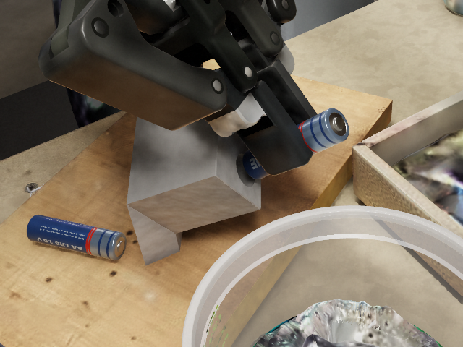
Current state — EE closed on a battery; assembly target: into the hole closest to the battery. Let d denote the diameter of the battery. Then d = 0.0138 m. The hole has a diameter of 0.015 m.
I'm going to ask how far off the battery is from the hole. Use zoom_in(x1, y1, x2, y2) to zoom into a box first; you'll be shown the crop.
zoom_in(200, 40, 390, 230)
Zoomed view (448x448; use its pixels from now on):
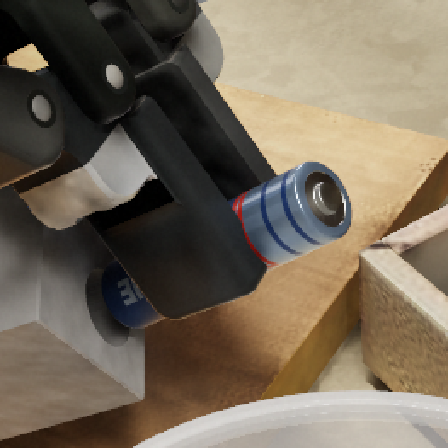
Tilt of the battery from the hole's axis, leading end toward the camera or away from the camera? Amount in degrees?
16° away
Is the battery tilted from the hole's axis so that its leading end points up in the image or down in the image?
down
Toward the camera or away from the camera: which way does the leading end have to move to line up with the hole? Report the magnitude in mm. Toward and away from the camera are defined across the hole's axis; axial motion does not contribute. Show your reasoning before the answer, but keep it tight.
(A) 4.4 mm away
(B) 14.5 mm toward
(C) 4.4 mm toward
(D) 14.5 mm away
Leading end at (127, 294), hole at (108, 307)
Gap along the axis ≈ 2.4 mm
Pushed straight in, it lands at (116, 297)
Its miss has a component of 11.1 px away from the camera
Scale that way ≈ 2.55 px/mm
Offset = 11.1 / 2.55 = 4.4 mm
Final answer: C
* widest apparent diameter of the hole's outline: 82 px
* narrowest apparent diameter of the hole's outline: 39 px
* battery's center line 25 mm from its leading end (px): (221, 248)
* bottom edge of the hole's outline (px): (120, 346)
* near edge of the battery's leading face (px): (103, 303)
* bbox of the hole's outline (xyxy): [85, 268, 130, 346]
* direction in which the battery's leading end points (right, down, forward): [-0.63, 0.31, 0.71]
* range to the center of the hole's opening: 29.2 cm
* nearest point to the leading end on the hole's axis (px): (119, 304)
